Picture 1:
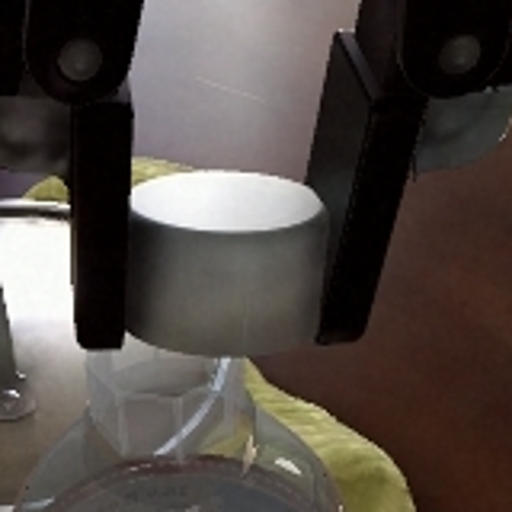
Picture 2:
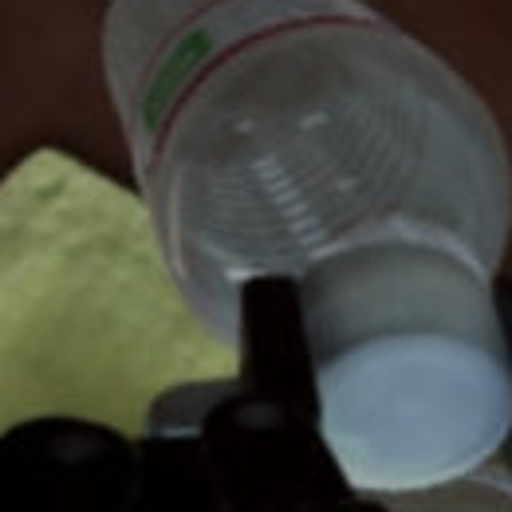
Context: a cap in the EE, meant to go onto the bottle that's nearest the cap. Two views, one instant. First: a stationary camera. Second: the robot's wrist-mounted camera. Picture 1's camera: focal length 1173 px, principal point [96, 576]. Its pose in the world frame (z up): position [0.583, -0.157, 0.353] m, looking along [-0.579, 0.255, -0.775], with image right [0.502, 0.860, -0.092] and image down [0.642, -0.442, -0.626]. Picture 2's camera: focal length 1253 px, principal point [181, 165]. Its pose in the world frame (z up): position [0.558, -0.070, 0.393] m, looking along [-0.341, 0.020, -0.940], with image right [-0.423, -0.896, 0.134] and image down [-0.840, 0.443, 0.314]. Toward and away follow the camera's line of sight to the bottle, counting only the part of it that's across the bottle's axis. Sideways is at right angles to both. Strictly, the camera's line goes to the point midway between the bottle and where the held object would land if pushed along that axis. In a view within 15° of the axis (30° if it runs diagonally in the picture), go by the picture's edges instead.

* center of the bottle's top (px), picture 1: [164, 349]
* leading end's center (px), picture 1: [218, 315]
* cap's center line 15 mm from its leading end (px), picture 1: [224, 212]
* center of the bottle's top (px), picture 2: [418, 322]
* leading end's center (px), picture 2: [383, 326]
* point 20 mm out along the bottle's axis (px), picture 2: [467, 389]
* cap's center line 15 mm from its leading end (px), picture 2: [401, 405]
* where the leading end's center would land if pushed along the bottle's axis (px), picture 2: [367, 302]
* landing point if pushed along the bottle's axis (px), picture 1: [218, 359]
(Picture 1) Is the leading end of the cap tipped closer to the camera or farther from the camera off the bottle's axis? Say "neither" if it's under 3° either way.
closer
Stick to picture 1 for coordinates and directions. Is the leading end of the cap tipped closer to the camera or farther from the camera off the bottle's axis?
closer
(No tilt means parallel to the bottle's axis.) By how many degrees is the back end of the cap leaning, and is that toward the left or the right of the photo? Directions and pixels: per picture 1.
5°, toward the right.
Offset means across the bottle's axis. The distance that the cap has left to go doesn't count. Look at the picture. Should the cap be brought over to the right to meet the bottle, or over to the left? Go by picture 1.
left
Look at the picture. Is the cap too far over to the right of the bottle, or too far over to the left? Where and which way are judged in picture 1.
right
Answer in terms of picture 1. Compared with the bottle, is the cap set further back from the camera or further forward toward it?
Further forward
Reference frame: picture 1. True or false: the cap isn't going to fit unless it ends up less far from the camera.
False
